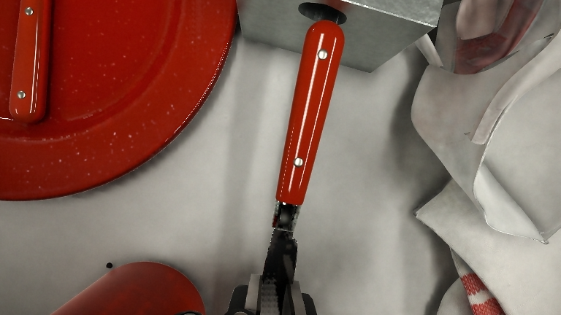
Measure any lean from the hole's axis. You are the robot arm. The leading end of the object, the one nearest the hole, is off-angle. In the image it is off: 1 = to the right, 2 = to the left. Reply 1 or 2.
2
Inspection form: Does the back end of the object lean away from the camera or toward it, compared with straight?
The back end leans 5° away from the camera.
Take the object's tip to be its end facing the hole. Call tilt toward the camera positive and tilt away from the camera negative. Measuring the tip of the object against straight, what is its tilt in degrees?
+5°
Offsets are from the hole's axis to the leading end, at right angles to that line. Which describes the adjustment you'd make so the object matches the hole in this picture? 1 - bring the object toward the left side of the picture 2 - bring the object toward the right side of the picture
1
